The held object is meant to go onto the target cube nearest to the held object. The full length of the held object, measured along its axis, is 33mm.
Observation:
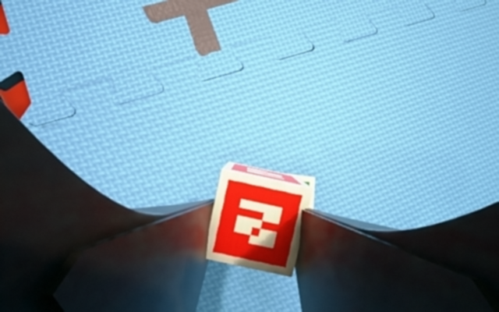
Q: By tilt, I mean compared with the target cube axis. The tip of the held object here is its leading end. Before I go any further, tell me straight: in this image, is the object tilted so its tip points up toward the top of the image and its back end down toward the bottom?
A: Yes

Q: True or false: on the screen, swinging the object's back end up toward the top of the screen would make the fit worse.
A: False

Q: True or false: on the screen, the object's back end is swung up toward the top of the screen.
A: False

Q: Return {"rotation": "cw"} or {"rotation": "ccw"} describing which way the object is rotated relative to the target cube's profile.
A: {"rotation": "cw"}

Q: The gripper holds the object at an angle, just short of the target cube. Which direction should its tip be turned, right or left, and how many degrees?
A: Left, 9 degrees

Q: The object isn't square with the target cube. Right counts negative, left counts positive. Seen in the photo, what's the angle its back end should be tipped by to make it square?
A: -9°

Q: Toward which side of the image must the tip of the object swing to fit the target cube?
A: Left

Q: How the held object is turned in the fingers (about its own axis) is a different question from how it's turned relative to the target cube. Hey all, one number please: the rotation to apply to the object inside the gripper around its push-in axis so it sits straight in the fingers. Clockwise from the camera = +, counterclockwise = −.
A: -8°

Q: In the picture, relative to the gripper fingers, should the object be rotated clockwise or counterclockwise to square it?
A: It should be rotated counterclockwise.

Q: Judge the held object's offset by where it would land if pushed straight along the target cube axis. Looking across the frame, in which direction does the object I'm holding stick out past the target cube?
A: To the left.

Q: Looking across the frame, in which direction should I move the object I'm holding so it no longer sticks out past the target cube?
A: To the right.

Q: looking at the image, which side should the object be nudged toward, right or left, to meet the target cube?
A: right
